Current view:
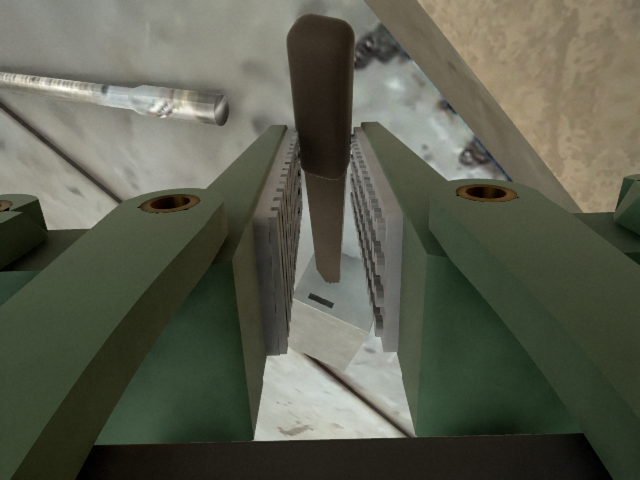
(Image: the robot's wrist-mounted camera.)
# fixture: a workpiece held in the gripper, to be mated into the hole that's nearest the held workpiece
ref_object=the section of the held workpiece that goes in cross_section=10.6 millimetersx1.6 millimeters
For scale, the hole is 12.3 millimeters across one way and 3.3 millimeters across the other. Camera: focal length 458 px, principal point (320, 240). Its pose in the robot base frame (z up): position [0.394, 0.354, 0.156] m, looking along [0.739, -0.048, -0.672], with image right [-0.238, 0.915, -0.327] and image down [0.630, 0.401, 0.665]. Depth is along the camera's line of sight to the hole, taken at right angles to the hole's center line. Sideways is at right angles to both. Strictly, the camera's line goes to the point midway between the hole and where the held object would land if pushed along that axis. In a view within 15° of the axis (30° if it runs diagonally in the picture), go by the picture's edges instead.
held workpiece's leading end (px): (328, 281)
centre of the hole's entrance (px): (320, 300)
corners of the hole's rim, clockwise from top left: (309, 292), (334, 303), (331, 308), (307, 297)
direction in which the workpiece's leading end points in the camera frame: [0.03, 0.51, 0.86]
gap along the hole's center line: 16.2 mm
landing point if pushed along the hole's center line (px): (319, 301)

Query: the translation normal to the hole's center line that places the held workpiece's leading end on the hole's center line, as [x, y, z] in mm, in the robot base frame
[0.0, 0.4, -0.7]

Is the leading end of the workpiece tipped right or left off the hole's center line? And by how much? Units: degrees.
right, 11°

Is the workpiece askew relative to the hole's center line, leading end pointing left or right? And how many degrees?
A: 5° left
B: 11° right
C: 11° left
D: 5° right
B

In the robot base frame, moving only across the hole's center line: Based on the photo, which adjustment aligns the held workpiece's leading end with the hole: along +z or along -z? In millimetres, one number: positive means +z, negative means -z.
-0.7

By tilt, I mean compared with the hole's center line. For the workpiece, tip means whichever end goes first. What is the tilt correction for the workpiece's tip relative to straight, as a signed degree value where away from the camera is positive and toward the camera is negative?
-15°

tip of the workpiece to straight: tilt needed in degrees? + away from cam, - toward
-15°

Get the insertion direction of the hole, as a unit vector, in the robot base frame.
[1.00, 0.00, 0.00]

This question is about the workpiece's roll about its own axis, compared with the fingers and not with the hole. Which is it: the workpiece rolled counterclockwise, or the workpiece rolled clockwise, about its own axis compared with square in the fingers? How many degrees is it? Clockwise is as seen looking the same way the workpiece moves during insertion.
clockwise, 21°

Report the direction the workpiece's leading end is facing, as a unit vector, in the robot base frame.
[0.95, 0.19, -0.25]
